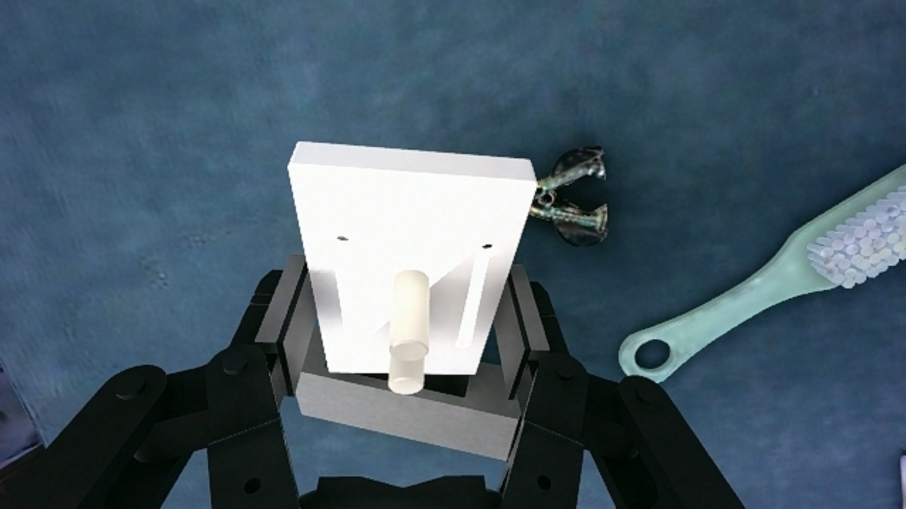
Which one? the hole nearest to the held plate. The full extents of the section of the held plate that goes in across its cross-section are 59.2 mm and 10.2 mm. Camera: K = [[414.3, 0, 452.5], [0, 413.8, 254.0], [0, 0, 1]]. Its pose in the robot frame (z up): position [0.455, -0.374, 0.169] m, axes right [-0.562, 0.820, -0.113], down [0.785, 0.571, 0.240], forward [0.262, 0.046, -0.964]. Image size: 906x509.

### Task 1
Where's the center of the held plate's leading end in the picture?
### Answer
(404, 362)
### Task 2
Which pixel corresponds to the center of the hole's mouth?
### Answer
(397, 370)
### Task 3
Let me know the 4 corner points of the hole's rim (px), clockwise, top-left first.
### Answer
(334, 344), (470, 373), (466, 398), (323, 366)
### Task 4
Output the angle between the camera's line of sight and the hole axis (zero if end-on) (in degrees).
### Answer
33 degrees
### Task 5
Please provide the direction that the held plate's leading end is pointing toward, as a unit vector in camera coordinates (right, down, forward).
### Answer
[-0.12, 0.69, 0.72]
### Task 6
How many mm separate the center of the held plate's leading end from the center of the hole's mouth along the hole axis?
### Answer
6 mm
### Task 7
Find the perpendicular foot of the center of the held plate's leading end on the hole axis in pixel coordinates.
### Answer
(398, 362)
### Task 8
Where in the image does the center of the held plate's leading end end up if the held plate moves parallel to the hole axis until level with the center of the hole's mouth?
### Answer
(403, 370)
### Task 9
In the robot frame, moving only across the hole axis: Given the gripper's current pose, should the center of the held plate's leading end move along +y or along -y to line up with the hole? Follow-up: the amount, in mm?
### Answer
-y, 2 mm
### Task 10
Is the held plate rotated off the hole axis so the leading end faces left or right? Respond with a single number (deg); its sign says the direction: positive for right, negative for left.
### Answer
-1
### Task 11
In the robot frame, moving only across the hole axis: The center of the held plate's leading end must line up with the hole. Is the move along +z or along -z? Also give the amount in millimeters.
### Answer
+z, 1 mm
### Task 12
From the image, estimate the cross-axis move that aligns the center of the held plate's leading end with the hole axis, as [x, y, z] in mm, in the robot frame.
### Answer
[1.2, -2.0, 0.5]
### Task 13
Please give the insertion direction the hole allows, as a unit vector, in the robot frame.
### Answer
[0.81, 0.38, -0.45]
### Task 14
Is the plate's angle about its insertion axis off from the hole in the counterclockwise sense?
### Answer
Yes.
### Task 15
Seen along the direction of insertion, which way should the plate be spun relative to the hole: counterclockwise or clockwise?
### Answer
It should be spun clockwise.
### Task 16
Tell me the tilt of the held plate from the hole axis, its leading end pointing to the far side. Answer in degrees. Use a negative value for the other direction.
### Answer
5
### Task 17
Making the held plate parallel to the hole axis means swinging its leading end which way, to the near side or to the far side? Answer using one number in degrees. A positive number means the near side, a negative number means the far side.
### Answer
5
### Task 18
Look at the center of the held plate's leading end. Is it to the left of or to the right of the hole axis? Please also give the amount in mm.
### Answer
right, 2 mm
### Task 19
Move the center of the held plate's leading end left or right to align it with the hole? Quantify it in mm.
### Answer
left, 2 mm
